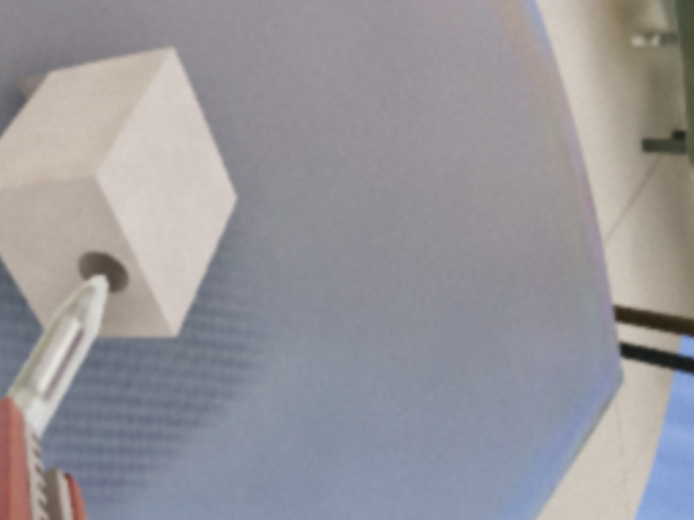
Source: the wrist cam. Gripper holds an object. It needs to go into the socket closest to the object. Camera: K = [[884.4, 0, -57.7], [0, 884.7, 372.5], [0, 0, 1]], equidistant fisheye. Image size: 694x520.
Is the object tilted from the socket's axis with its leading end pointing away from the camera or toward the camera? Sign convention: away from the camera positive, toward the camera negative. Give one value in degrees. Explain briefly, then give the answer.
If it were straight, the object would be seen about 50° from end-on
It's seen about 44° from end-on
Its tail end leans 50 - 44 = 6° toward the camera, so its leading end points away from the camera
Answer: 6
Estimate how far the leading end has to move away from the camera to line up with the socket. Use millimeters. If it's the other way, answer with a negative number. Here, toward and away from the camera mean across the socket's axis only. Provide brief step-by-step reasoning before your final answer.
Leading end at (102, 276), socket at (103, 272)
Gap along the axis ≈ 5.6 mm
Pushed straight in, it lands at (113, 257)
Its miss has a component of 18.6 px toward the camera
Scale that way ≈ 3.31 px/mm
Offset = 18.6 / 3.31 = 5.6 mm
Answer: 5.6
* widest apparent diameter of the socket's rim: 56 px
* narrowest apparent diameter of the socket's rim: 35 px
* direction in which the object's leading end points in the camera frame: [0.46, -0.67, 0.58]
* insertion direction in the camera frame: [0.48, -0.73, 0.48]
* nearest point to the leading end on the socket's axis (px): (92, 292)
